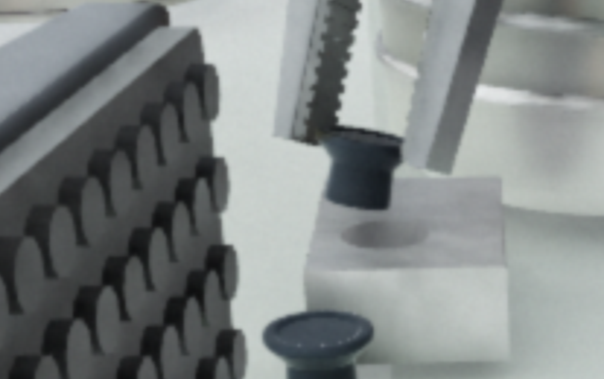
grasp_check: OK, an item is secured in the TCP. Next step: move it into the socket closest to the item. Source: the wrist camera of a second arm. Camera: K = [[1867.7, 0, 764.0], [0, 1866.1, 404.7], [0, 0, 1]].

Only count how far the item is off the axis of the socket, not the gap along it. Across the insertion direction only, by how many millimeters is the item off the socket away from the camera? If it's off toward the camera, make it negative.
+9.1 mm
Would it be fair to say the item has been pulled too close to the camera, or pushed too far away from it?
pushed
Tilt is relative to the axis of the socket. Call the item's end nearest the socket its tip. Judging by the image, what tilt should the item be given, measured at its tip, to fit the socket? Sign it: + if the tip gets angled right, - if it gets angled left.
12°
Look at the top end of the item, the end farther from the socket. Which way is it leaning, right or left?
Right
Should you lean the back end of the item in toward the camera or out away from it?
toward
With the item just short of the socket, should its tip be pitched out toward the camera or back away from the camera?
Back away from the camera
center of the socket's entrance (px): (385, 234)
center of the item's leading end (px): (356, 202)
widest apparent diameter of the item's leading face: 67 px
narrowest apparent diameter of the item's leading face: 12 px
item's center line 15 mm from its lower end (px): (365, 143)
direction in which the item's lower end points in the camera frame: [-0.20, 0.95, 0.25]
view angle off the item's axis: 80 deg
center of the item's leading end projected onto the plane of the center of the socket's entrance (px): (358, 223)
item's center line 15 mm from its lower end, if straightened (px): (352, 144)
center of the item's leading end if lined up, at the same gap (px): (383, 213)
